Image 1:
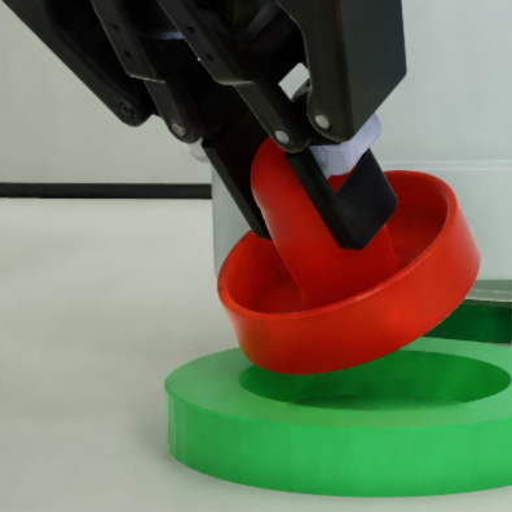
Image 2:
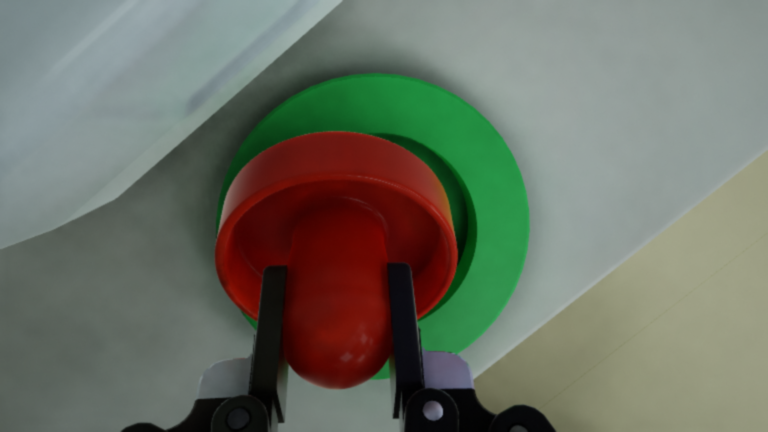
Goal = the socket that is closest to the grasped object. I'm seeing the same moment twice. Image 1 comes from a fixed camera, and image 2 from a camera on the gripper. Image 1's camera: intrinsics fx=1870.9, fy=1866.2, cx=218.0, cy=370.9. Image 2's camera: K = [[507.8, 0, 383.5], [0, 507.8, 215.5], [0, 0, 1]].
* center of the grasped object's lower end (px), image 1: (359, 298)
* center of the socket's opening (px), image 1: (374, 377)
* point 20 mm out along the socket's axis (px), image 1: (374, 308)
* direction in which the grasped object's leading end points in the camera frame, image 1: [0.38, 0.78, 0.49]
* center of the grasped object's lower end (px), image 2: (338, 226)
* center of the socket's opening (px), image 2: (377, 236)
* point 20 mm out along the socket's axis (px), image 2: (381, 250)
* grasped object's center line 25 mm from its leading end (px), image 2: (338, 281)
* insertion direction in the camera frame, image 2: [-0.09, -0.20, 0.98]
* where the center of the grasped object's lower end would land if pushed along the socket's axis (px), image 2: (338, 214)
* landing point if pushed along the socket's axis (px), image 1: (359, 365)
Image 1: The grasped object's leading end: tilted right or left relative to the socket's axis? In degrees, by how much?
20° right
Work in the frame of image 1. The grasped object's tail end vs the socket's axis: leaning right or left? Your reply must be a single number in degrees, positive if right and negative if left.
-20
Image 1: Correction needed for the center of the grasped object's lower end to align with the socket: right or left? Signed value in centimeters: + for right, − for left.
0.43
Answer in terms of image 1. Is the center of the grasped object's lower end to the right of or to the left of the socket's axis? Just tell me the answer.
left
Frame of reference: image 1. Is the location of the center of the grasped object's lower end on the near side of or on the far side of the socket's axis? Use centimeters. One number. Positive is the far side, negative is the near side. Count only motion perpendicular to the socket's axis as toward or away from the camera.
1.62
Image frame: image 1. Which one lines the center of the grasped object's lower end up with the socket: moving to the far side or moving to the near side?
near side
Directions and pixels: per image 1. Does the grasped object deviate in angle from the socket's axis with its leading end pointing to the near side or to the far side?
far side
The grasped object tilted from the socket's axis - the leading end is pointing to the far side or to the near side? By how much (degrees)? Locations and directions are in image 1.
21° to the far side
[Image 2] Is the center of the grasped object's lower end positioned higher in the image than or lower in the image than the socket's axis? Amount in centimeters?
0.87 cm higher
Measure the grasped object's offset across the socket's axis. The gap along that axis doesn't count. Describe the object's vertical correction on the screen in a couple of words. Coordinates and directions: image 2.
Move it down
